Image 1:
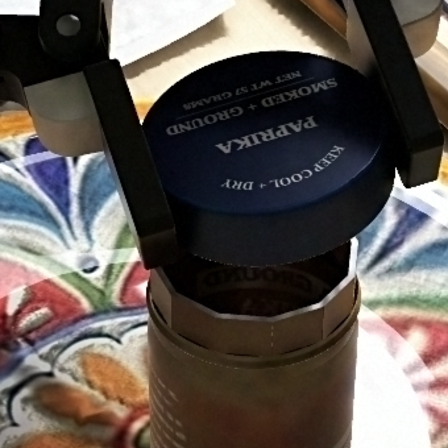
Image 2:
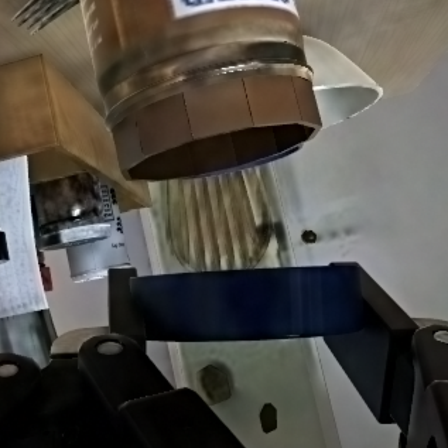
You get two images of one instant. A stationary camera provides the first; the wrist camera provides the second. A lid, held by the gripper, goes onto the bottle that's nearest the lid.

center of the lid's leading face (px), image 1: (271, 178)
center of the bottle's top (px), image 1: (255, 250)
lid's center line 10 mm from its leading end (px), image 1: (265, 141)
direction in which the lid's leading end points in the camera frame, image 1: [0.07, 0.75, 0.66]
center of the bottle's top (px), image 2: (219, 156)
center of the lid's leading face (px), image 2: (241, 272)
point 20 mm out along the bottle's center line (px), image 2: (239, 244)
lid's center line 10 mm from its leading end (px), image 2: (244, 317)
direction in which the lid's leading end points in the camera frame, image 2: [-0.05, -0.99, 0.13]
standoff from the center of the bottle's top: 25.9 mm
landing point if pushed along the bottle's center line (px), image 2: (216, 162)
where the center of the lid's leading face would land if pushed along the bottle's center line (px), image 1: (267, 272)
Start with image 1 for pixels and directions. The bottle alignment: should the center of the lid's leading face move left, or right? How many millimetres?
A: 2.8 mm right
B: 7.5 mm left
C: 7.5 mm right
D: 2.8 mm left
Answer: D
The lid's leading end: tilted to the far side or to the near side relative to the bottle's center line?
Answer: far side
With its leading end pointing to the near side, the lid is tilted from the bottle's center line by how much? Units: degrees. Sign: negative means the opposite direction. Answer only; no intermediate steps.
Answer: -3
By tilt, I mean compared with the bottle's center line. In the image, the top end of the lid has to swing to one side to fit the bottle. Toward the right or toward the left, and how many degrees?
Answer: Toward the right, 8°
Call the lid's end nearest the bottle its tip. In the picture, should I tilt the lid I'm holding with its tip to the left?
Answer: Yes
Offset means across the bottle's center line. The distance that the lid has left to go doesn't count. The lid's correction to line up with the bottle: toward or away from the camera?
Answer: Away
